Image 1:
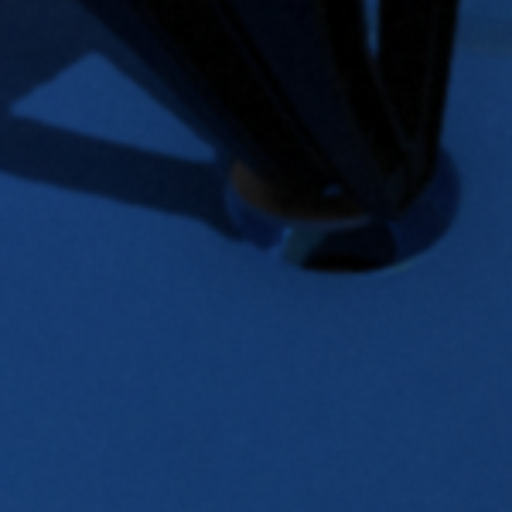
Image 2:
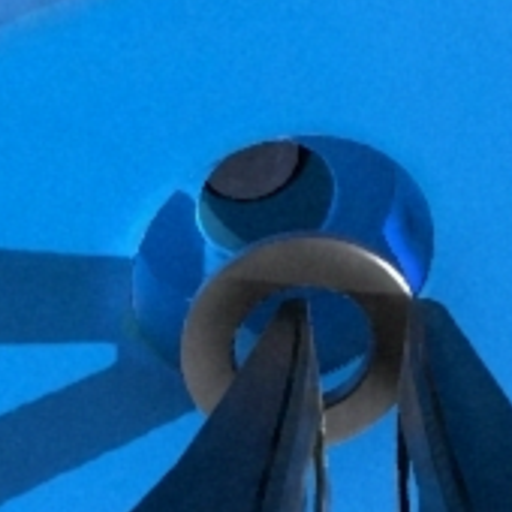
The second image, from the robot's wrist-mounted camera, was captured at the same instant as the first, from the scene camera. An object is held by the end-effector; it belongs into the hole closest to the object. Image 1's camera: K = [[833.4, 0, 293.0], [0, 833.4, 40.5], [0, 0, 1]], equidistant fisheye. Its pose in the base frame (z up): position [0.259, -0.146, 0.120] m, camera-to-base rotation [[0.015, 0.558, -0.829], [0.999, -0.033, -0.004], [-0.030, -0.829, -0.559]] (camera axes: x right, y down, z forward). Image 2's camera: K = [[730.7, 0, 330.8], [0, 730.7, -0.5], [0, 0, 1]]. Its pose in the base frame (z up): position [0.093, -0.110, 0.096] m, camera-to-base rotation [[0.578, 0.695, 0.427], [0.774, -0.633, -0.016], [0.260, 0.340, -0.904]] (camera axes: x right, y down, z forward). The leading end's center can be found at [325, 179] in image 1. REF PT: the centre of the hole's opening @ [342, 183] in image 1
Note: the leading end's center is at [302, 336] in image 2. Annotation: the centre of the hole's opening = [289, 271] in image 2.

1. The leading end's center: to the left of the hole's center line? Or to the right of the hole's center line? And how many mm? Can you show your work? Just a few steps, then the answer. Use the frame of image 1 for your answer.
Leading end at [325, 179], hole at [342, 183]
Gap along the axis ≈ 5.6 mm
Pushed straight in, it lands at [325, 203]
Its miss has a component of 17.4 px to the left
Scale that way ≈ 5.93 px/mm
Offset = 17.4 / 5.93 = 2.9 mm
Final answer: Left, 2.9 mm
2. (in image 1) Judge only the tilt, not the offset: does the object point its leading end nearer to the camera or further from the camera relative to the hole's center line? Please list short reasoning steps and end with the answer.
If it were straight, the object would be seen about 46° from end-on
It's seen about 58° from end-on
Its rear end leans 58 - 46 = 12° further from the camera, so its leading end points nearer to the camera
Final answer: Nearer
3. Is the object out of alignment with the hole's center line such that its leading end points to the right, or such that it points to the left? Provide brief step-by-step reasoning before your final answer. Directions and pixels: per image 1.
Leading end at [325, 179]
10 mm back along its center line: [322, 125]
If it were straight, that would be at [324, 132]
The difference has a component of 2.3 px to the left
At about 6.43 px/mm, that's 2.3 / 6.43 = 0.4 mm
Its rear end leans asin(0.4 / 10) = 2° that way, so its leading end points to the right
Final answer: Right
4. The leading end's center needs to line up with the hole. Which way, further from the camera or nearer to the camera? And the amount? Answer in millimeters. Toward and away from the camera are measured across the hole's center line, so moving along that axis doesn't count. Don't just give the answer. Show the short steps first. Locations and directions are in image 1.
Image 1: leading end at [325, 179], hole at [342, 183]
Image 2: leading end at [302, 336], hole at [289, 271]
Let g be the gap along the axis, d the offset away from image 1's camera, and s the offset to the right in image 1
s ≈ -2.9 mm
In image 1 it looks 0.6 mm out along the axis: 0.72 g + 0.69 d + 0.01 s = 0.6
In image 2 it looks 7.9 mm out along the axis: 0.67 g - 0.69 d - 0.27 s = 7.9
Solving: g = 5.6 mm, d = -4.9 mm
Final answer: Further, 4.9 mm
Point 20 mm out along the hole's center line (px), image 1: [343, 90]
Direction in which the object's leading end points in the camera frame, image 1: [0.06, 0.93, 0.37]
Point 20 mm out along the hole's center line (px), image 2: [329, 398]
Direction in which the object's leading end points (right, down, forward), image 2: [-0.11, -0.20, 0.97]
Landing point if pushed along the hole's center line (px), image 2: [292, 305]
